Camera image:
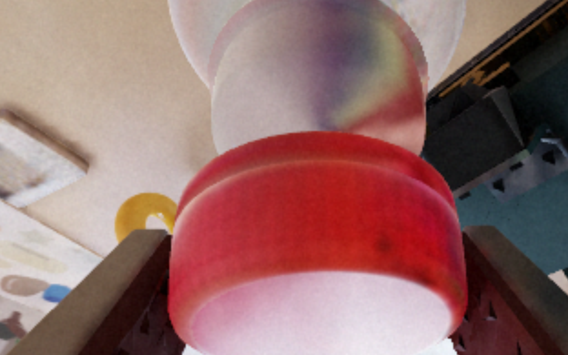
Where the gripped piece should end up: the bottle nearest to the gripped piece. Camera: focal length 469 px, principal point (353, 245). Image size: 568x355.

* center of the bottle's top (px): (320, 143)
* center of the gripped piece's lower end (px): (319, 228)
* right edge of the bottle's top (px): (425, 144)
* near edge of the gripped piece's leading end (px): (319, 127)
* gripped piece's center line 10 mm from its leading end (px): (320, 286)
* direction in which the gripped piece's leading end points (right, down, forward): [-0.06, -0.84, 0.53]
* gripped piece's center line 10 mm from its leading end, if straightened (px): (319, 286)
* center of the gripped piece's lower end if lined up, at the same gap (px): (320, 222)
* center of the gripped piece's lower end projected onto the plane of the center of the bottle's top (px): (319, 149)
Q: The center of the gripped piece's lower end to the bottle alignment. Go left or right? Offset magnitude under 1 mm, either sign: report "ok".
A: ok
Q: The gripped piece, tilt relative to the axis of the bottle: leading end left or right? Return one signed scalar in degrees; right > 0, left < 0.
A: -1.4
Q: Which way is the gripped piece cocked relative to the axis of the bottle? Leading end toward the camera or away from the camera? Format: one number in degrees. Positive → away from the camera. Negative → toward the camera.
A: -0.1
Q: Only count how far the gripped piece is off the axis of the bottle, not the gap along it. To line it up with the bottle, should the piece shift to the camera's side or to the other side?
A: the camera's side
